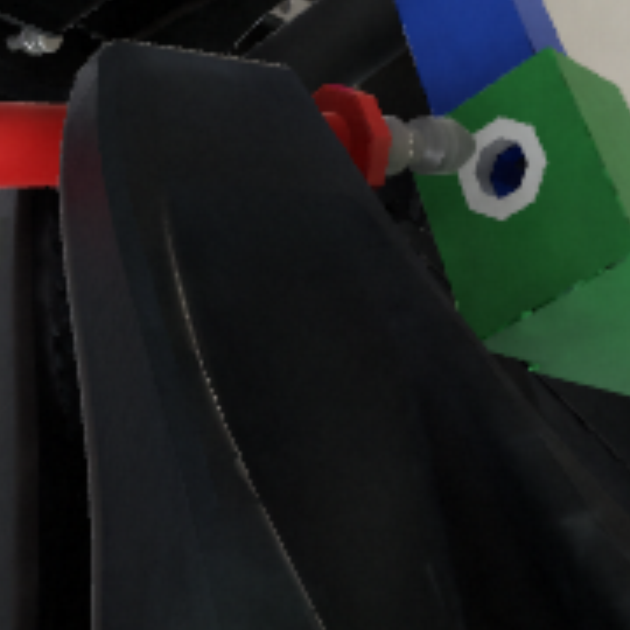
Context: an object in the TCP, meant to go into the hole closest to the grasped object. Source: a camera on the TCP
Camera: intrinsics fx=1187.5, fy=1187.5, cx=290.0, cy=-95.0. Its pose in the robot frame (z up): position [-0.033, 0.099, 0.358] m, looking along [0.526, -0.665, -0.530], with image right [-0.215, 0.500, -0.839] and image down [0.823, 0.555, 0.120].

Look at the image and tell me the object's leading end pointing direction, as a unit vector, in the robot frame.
[0.32, -0.01, -0.95]

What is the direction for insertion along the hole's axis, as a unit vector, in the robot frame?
[0.51, 0.12, -0.85]

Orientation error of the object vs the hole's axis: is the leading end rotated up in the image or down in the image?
up
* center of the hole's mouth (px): [501, 168]
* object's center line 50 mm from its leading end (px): [80, 144]
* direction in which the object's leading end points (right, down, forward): [0.72, 0.14, 0.68]
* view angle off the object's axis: 38°
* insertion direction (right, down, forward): [0.66, 0.39, 0.64]

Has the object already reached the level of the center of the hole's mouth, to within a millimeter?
no
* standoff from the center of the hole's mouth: 7.2 mm
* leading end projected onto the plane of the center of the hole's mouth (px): [502, 162]
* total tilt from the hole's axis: 15°
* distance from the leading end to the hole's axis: 0.7 mm
